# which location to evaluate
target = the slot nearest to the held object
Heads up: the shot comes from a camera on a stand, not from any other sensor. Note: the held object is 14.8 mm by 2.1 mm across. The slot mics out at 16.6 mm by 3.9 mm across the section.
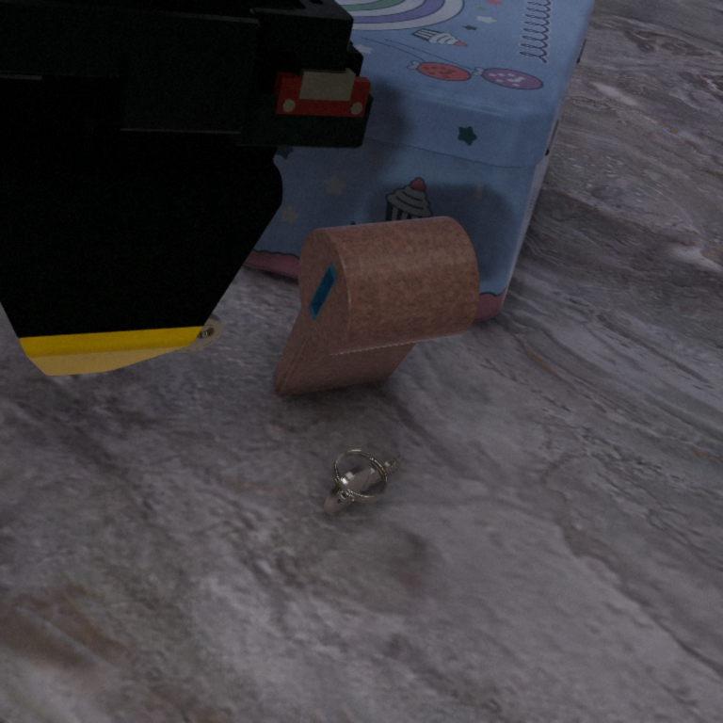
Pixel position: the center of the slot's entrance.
[322, 292]
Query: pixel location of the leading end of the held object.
[221, 324]
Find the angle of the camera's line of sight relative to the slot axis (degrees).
68
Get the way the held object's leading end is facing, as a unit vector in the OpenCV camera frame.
[0.94, -0.27, 0.18]
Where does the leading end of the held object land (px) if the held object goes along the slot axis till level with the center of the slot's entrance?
[318, 311]
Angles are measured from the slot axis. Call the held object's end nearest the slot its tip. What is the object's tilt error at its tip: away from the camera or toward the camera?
The tip is off by 13° toward the camera.
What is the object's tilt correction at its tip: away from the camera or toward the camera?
The tip needs 13° away from the camera.
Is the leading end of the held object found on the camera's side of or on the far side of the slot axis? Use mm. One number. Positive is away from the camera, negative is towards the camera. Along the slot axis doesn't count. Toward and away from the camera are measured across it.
3.8
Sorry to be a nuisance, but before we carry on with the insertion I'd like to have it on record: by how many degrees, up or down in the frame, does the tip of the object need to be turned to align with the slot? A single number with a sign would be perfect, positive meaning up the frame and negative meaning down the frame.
-8°
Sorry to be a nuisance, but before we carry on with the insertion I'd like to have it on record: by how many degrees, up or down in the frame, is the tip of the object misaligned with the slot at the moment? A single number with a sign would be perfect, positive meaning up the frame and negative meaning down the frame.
+8°
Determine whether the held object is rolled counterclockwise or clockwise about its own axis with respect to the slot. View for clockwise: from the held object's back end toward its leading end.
counterclockwise
